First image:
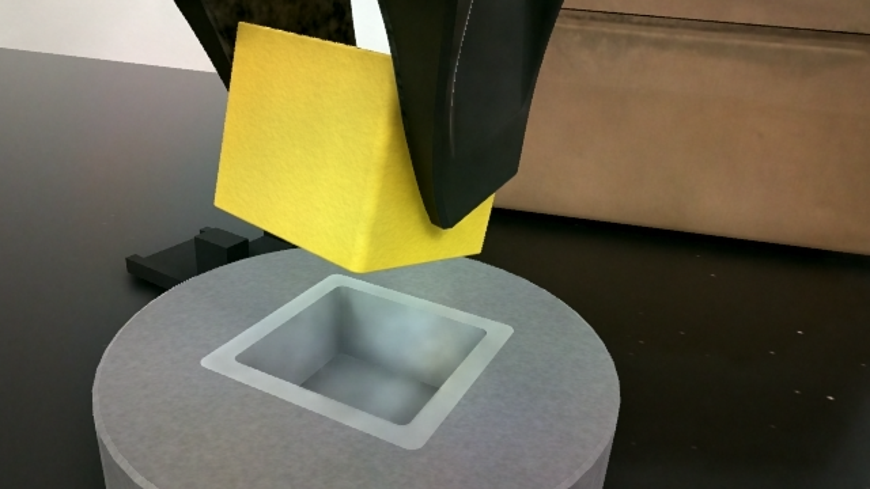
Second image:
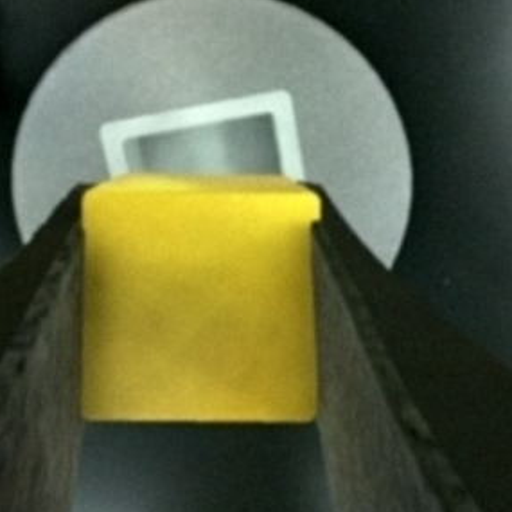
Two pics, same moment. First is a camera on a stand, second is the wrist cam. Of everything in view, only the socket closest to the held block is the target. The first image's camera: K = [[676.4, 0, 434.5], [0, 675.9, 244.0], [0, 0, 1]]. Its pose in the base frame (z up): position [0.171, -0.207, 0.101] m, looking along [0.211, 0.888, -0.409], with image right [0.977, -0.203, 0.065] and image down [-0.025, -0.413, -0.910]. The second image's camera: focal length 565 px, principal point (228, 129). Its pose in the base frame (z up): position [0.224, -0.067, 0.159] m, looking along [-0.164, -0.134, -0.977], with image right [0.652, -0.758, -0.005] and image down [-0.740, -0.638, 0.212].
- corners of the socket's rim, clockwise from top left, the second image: (120, 139), (273, 110), (298, 250), (152, 275)
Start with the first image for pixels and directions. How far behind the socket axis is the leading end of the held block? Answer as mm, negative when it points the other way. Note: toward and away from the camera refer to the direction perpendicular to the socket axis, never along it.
-3.0
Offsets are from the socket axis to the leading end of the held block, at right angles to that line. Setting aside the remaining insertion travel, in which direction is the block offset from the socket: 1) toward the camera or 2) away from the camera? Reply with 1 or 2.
1
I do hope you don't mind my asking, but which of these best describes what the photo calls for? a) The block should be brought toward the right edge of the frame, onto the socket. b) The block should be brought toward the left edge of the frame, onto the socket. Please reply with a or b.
a
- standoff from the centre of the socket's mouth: 25.9 mm
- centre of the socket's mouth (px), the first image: (367, 344)
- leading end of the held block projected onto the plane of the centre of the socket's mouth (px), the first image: (349, 352)
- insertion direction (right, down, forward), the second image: [0.01, -0.21, 0.98]
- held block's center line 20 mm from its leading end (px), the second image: (201, 285)
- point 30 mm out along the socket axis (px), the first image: (371, 203)
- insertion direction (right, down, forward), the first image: [-0.06, 0.91, 0.41]
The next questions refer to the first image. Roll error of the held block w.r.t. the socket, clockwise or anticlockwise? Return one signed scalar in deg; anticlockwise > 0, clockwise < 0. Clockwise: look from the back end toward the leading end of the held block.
-11.8
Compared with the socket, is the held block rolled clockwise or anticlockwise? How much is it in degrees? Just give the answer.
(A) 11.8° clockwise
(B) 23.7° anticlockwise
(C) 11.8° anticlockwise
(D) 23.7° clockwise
A
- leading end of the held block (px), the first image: (351, 230)
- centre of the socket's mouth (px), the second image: (211, 195)
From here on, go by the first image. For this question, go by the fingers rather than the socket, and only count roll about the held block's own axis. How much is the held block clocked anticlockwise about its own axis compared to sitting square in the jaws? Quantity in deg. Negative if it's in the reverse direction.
-1.2
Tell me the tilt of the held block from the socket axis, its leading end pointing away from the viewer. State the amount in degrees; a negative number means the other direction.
-8.2
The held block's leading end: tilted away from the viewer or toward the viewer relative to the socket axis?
toward
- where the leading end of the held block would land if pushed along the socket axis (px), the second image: (209, 213)
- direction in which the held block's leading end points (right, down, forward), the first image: [-0.21, 0.94, 0.25]
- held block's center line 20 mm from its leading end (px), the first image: (372, 118)
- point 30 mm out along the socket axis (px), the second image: (205, 246)
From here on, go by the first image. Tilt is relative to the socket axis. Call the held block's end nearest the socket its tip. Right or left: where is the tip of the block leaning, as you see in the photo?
left
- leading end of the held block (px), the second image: (204, 258)
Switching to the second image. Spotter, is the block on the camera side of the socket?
No
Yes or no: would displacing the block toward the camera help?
Yes
